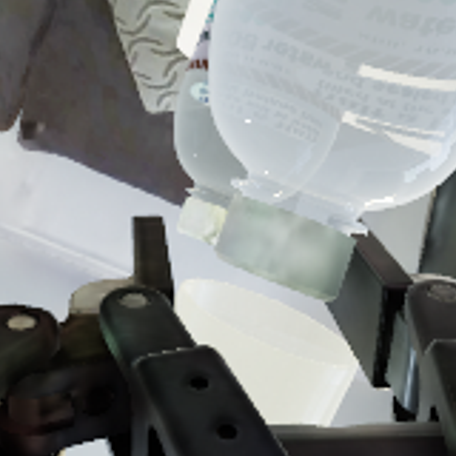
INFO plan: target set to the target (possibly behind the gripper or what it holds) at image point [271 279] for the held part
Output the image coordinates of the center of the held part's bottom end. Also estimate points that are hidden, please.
[268, 318]
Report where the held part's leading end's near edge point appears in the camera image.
[259, 342]
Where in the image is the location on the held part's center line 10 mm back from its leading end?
[251, 362]
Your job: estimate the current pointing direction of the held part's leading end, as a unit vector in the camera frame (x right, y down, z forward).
[0.35, -0.93, -0.07]
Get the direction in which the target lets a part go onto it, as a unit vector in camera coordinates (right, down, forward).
[0.36, -0.93, 0.09]
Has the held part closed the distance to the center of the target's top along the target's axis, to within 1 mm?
no
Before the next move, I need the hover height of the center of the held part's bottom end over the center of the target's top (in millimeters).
7.7 mm
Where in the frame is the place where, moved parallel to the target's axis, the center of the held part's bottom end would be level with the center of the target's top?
[281, 283]
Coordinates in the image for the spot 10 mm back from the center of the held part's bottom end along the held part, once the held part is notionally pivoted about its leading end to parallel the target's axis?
[251, 364]
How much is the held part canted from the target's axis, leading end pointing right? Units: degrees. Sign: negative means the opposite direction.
2
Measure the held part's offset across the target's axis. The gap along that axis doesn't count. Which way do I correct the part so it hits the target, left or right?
left
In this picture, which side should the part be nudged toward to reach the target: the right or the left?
It should be nudged toward the left.
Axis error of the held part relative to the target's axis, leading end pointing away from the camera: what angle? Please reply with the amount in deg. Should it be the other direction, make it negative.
-9
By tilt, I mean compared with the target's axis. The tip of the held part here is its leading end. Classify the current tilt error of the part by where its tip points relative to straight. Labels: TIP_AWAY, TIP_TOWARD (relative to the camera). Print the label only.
TIP_TOWARD
